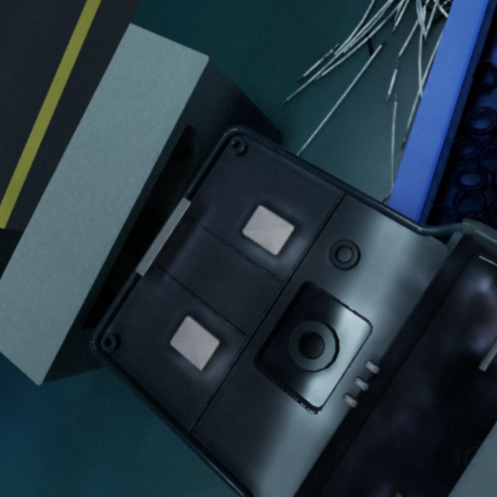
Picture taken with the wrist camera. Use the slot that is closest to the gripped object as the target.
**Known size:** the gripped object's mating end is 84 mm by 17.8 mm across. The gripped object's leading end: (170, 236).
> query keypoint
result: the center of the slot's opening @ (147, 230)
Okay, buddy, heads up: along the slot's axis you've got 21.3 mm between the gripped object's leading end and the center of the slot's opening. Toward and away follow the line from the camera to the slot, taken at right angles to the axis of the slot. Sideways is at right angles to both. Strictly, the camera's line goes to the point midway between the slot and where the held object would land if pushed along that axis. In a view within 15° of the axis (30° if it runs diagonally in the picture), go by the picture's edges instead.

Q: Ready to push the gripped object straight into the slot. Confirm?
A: No. Tilt the gripped object's back end 4° up in the image, pivoting on its leading end. Twist it 4° counterclockwise, as seen from its back end. Move the gripped object 0.003 m down in the image and 0.020 m away from the camera. Then push it straight in.

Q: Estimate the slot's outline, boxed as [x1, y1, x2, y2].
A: [86, 124, 199, 329]

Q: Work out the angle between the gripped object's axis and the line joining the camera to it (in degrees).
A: 59

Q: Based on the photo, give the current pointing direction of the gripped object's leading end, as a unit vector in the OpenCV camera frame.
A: [-0.77, -0.50, 0.38]

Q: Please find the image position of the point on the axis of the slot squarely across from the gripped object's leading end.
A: (189, 257)

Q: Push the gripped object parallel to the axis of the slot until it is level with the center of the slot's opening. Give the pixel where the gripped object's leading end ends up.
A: (124, 207)

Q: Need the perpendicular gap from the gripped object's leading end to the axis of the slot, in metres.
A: 0.020
